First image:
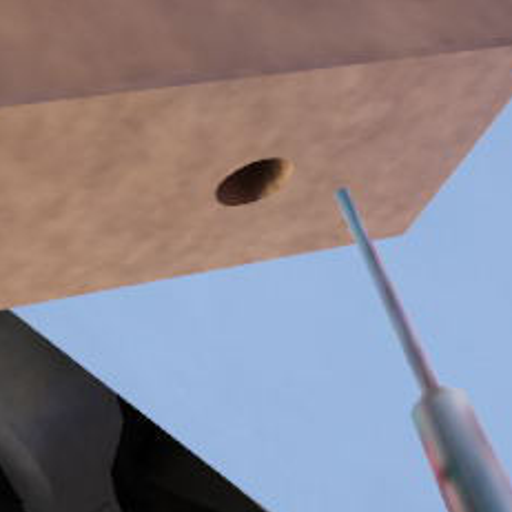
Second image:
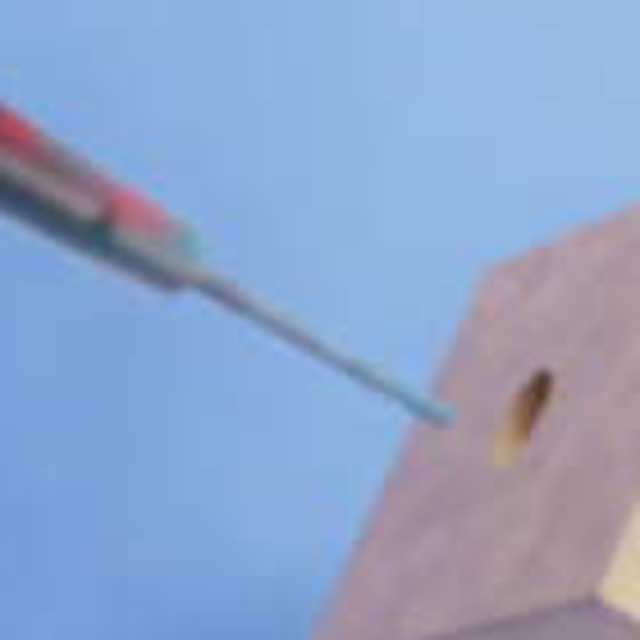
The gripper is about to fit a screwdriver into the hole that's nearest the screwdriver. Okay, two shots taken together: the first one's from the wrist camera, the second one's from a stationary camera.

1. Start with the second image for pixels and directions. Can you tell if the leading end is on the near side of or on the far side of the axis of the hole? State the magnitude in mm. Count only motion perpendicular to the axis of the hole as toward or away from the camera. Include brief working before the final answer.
The second image: leading end at (447, 419), hole at (520, 419)
The first image: leading end at (340, 191), hole at (253, 182)
Let g be the gap along the axis, d the offset away from the second image's camera, and s the offset downward in the second image
s ≈ 2.3 mm
In the second image it looks 3.9 mm out along the axis: 0.96 g + 0.28 d = 3.9
In the first image it looks 6.2 mm across the axis (right is positive): 0.67 d + 0.74 s = 6.2
Solving: g = 2.1 mm, d = 6.7 mm
Answer: Far side, 6.7 mm
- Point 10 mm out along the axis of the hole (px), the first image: (298, 292)
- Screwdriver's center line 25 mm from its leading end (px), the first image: (467, 471)
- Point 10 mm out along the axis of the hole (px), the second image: (383, 336)
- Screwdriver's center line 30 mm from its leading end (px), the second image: (24, 177)
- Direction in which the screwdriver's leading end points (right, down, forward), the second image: [0.81, 0.46, 0.36]
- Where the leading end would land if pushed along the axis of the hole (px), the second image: (475, 436)
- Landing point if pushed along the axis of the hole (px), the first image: (331, 169)
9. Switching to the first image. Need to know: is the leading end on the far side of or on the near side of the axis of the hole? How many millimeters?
Far side, 3.6 mm
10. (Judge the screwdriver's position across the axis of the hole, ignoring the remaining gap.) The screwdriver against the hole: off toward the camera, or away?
away
